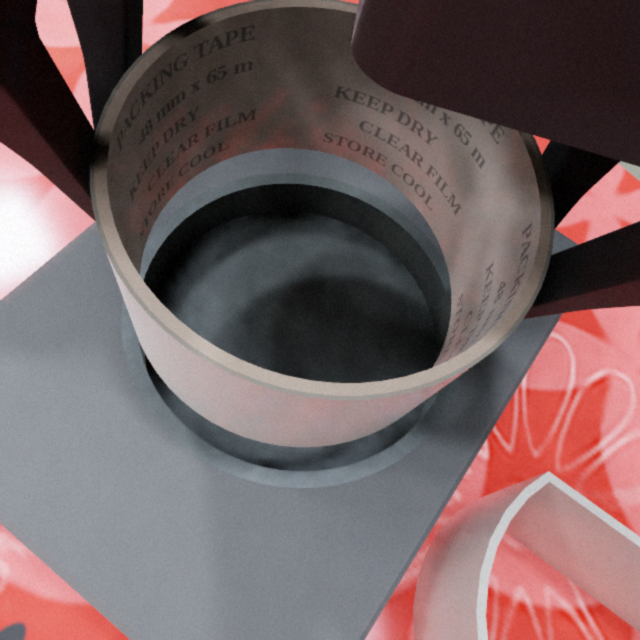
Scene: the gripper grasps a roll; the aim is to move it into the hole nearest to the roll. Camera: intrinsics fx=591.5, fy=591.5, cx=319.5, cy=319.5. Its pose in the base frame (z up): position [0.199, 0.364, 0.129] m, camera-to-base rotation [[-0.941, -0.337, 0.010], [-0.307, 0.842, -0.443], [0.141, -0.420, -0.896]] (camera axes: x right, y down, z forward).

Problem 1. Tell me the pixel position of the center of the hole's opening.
(300, 311)
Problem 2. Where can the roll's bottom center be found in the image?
(301, 278)
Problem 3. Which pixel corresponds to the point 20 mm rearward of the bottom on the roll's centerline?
(314, 239)
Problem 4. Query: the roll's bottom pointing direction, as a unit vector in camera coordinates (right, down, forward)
[-0.16, 0.36, 0.92]
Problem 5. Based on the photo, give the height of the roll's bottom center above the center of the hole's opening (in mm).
17.8
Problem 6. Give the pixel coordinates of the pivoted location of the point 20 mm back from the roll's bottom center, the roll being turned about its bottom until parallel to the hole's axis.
(312, 233)
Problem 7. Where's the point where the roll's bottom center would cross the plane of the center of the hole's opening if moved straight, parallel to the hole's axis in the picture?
(294, 309)
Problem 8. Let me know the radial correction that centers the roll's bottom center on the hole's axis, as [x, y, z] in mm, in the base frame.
[-1.7, -0.1, 0.0]
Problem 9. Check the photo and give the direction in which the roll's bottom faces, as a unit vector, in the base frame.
[0.04, -0.06, -1.00]
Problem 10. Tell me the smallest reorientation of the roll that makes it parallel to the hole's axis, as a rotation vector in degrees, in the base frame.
[3, 2, 0]
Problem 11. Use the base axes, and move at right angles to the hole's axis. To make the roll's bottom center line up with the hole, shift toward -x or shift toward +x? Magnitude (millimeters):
1.7 mm -x
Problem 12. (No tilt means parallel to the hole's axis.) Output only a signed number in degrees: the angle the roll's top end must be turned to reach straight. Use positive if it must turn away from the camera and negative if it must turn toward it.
4
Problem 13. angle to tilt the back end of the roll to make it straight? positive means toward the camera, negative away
-4°
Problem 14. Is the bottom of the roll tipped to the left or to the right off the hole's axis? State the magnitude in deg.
2 deg left
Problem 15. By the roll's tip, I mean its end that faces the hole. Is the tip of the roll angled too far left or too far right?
Too far left
